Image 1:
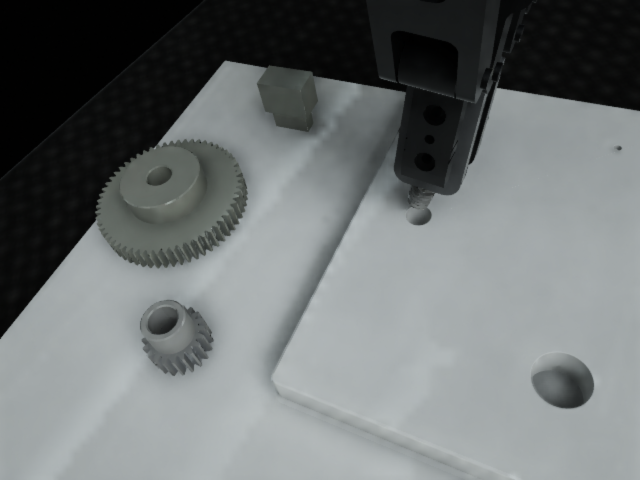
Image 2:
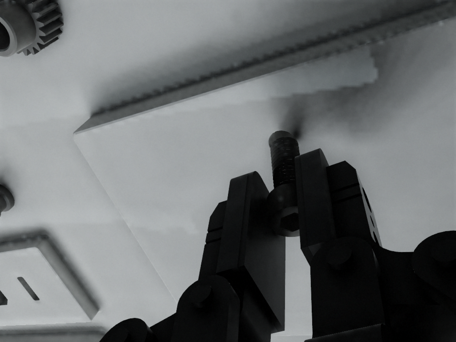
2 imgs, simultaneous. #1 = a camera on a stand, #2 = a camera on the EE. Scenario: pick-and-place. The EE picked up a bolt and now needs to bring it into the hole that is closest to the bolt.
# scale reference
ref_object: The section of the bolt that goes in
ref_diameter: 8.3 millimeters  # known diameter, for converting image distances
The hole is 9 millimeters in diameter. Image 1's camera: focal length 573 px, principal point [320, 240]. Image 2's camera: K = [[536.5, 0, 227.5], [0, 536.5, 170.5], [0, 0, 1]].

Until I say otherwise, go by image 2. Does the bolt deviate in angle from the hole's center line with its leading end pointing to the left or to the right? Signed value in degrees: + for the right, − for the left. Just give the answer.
-23.0
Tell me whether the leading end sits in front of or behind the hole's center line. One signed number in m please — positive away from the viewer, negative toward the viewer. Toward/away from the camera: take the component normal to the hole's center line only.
-0.0025
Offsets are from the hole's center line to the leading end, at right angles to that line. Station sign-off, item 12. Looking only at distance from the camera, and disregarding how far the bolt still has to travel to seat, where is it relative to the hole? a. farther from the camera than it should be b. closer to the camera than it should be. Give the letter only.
b
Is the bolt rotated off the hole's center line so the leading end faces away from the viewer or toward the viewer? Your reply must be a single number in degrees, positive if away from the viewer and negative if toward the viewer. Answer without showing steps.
-3.0
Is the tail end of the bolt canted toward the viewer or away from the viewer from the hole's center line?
away
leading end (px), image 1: [416, 202]
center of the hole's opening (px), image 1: [418, 215]
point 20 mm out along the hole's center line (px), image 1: [417, 177]
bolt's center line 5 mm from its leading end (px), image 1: [422, 192]
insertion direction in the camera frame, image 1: [0.15, 0.58, 0.80]
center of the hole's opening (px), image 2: [283, 144]
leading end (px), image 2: [284, 146]
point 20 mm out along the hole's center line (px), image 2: [263, 181]
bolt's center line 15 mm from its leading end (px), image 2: [288, 184]
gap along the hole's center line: 0.0044 m
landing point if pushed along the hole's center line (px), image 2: [288, 138]
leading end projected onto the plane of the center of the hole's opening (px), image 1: [417, 209]
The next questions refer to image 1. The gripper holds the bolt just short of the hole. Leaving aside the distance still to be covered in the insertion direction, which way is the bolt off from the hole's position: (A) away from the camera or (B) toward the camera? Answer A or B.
A
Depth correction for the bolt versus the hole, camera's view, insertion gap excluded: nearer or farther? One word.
nearer
